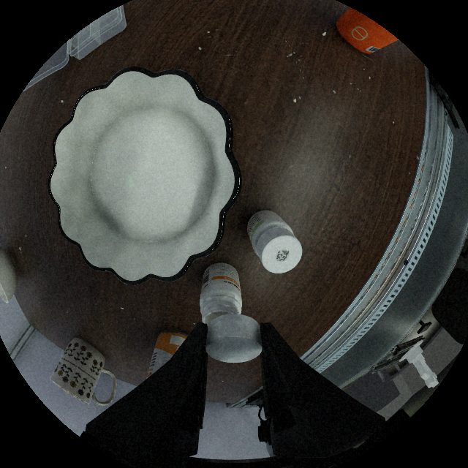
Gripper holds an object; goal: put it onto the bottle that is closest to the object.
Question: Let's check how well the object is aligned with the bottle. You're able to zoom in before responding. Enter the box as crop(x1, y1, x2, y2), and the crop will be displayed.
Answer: crop(130, 250, 270, 390)
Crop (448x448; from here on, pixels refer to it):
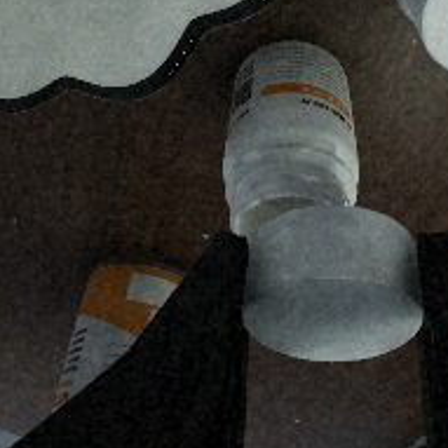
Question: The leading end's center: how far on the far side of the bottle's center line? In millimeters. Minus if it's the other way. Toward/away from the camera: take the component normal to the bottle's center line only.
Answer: -13
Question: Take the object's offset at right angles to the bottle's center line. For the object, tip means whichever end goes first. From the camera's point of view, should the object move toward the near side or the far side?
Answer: Toward the far side.
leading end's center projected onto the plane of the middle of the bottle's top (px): (328,190)
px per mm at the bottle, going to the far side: 2.9
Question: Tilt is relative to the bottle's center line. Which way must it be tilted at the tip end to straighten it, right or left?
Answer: left
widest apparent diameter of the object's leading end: 166 px
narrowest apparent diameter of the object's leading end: 94 px
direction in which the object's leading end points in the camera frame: [0.00, -0.38, 0.93]
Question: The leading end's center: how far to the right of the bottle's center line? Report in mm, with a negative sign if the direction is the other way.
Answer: 8
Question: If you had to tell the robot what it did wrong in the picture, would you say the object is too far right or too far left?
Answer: I'd say it's too far right.
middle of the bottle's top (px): (290,231)
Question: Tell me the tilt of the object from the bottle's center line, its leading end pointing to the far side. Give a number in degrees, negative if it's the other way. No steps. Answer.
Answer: 0
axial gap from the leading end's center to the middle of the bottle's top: 17 mm
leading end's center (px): (332,256)
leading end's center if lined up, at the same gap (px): (291,295)
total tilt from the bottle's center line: 3°
